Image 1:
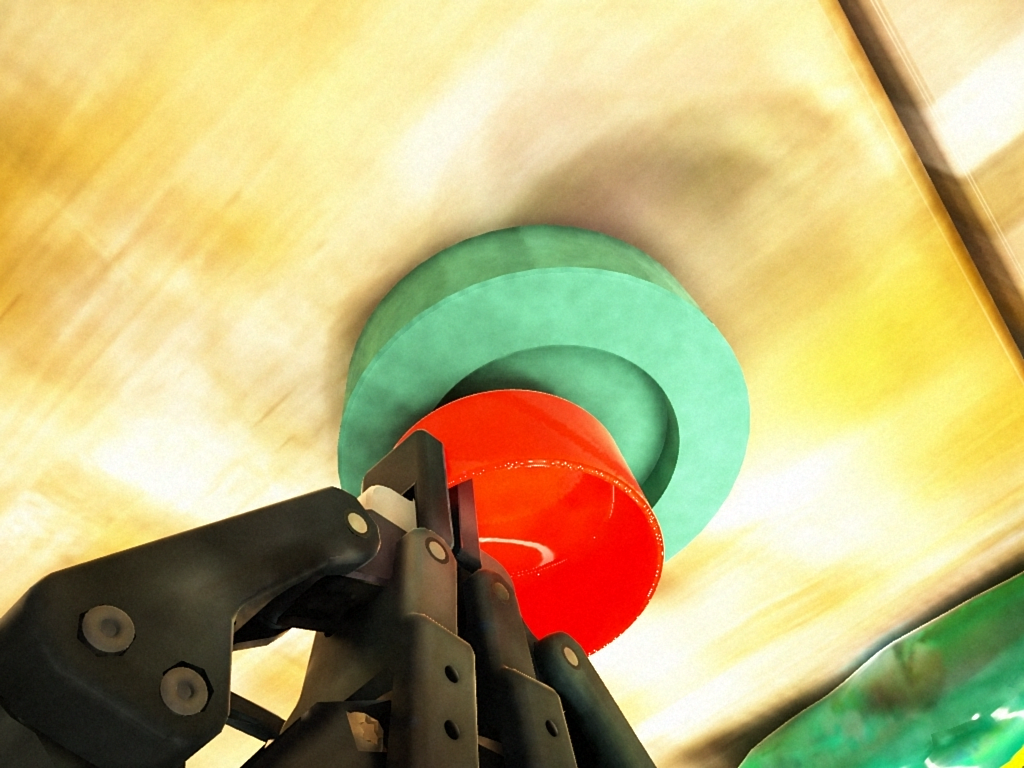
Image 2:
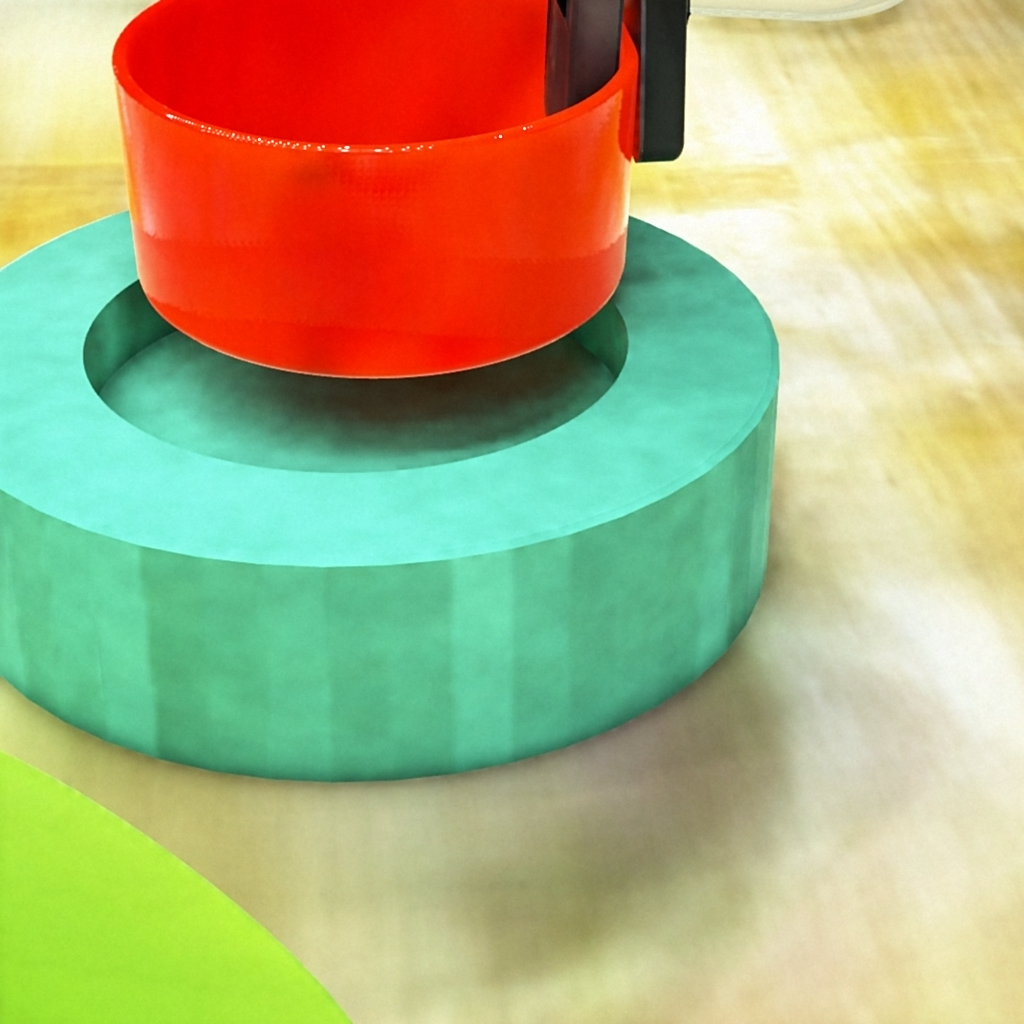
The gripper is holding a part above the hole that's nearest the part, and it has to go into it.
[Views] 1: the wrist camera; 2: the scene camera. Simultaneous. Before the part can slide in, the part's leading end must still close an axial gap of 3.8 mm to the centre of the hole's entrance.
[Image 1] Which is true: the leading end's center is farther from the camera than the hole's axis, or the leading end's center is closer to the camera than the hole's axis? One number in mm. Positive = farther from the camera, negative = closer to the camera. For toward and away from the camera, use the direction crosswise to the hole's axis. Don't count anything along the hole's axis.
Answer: 4
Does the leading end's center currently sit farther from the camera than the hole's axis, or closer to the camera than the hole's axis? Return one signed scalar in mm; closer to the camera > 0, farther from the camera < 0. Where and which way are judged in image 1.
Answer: -4
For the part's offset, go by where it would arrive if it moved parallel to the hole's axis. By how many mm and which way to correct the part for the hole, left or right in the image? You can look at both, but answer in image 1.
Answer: 15 mm right
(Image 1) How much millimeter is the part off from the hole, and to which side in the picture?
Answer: 15 mm to the left
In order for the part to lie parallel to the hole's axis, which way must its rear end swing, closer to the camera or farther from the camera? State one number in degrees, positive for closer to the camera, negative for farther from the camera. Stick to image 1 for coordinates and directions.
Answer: -1
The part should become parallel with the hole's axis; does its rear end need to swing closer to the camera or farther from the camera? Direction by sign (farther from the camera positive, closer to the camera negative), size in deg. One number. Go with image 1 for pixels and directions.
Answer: 1
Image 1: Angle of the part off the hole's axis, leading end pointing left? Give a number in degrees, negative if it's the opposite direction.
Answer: 1
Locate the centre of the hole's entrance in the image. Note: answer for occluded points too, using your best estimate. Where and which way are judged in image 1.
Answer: [549, 463]
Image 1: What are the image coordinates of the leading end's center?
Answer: [502, 493]
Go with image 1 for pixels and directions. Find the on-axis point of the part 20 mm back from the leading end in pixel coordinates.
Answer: [512, 541]
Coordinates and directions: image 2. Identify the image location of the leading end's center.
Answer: [382, 265]
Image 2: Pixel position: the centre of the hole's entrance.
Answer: [357, 337]
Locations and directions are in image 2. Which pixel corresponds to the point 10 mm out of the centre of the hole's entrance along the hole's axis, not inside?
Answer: [354, 273]
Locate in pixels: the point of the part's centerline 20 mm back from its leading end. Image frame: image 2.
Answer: [378, 139]
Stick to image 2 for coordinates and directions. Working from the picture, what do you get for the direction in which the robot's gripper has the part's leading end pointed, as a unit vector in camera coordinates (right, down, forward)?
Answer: [0.00, 0.84, 0.54]
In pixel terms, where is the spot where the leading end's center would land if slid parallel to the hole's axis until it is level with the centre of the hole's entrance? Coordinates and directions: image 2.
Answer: [383, 289]
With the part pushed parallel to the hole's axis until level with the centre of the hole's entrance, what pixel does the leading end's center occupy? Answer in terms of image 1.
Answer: [500, 485]
